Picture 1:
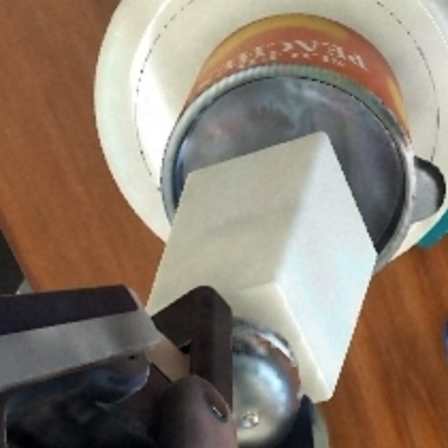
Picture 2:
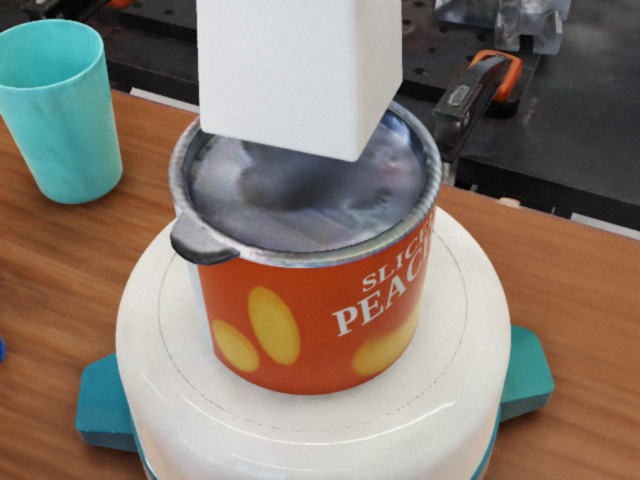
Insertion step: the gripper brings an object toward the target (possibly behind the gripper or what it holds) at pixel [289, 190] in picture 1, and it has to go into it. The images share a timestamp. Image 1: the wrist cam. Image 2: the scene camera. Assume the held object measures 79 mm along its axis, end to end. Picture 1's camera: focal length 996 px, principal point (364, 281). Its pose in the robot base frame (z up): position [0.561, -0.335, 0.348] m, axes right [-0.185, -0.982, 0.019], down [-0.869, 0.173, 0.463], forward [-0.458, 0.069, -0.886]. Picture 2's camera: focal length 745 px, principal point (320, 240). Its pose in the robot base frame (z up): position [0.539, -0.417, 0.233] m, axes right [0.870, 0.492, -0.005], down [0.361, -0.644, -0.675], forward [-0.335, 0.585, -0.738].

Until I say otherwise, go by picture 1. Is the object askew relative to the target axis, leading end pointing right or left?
right
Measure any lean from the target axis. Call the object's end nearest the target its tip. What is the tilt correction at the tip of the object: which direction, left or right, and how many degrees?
Left, 4.4°
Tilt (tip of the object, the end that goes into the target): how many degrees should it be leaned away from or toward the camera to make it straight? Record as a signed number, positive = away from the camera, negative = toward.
5.2°
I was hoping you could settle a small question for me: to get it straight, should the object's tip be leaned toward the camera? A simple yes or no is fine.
No
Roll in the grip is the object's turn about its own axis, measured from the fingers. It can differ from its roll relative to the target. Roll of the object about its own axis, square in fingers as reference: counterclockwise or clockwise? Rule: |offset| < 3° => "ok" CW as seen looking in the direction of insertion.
clockwise
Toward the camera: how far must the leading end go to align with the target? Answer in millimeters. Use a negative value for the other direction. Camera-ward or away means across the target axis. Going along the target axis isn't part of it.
-0.1
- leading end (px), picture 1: (284, 214)
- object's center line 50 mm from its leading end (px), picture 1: (249, 335)
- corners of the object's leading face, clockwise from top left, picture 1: (186, 171), (325, 126), (379, 255), (247, 293)
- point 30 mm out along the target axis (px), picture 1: (283, 241)
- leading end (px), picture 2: (305, 107)
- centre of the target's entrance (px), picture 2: (305, 160)
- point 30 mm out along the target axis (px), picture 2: (302, 51)
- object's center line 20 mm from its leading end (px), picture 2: (304, 22)
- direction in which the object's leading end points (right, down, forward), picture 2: [0.01, 0.76, 0.65]
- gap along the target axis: 15.2 mm
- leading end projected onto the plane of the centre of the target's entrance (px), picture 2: (307, 159)
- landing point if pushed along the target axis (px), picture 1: (287, 189)
